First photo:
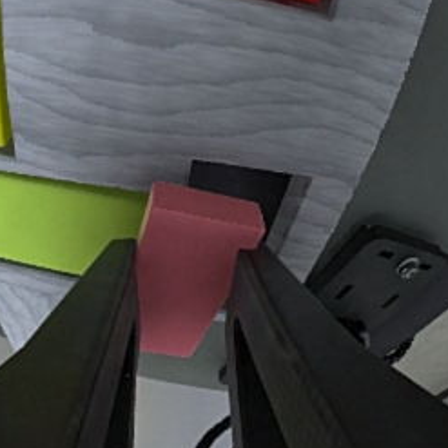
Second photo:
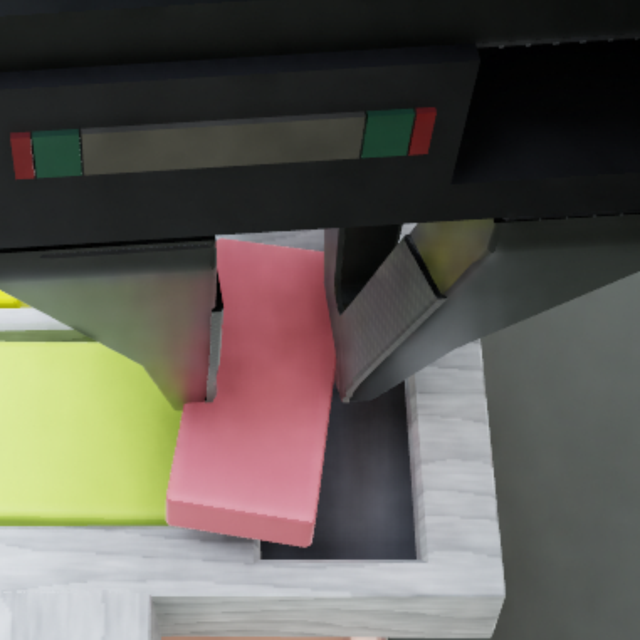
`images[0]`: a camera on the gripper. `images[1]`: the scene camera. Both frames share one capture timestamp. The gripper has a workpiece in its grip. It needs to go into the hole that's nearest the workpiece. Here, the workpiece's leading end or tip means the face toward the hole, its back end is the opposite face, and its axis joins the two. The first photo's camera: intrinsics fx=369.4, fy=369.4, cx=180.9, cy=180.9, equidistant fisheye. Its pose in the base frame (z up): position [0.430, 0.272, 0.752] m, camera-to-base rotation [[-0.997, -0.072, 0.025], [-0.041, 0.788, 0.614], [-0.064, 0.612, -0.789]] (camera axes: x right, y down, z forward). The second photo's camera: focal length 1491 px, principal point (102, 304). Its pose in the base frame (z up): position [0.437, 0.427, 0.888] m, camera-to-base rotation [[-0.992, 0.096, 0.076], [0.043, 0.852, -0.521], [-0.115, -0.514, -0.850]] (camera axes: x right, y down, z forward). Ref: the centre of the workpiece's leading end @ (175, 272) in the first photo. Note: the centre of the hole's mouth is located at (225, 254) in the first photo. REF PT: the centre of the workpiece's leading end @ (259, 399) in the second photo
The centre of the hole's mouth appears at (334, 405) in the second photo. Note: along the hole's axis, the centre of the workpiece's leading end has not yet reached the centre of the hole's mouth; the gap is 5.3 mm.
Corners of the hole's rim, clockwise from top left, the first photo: (189, 159), (310, 177), (247, 314), (164, 305)
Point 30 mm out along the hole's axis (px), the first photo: (227, 388)
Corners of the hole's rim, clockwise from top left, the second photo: (253, 269), (404, 265), (425, 559), (256, 560)
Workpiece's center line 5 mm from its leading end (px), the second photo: (261, 379)
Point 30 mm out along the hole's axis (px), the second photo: (338, 294)
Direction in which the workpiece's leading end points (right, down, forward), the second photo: [0.04, 0.58, 0.82]
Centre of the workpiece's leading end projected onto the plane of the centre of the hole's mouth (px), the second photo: (260, 416)
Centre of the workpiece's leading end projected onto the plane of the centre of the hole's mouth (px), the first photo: (177, 253)
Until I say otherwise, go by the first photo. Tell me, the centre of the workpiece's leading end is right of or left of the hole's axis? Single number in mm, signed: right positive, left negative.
-10.4
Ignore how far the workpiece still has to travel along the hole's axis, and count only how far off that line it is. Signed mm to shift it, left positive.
-10.4 mm
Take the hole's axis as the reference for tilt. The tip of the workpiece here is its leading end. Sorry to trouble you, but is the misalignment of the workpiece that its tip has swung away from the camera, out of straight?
Yes
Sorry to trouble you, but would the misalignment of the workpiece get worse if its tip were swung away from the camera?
Yes
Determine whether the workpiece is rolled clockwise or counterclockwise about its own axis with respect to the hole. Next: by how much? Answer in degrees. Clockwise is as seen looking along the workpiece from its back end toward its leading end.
Clockwise, 8°
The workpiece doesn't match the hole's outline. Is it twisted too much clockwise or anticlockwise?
clockwise
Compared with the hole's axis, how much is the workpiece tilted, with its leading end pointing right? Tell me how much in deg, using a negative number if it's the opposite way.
-5
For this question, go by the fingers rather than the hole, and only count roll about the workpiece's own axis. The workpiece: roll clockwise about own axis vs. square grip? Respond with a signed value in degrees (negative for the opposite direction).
+14
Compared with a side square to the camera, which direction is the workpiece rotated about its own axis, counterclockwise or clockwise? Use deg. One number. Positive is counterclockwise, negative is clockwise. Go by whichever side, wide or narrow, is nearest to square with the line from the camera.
-16
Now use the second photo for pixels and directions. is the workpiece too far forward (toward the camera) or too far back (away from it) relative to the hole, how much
too far forward, 1.7 mm
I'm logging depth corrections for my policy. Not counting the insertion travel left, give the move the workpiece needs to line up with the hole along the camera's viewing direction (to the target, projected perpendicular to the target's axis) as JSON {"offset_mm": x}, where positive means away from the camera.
{"offset_mm": 1.7}
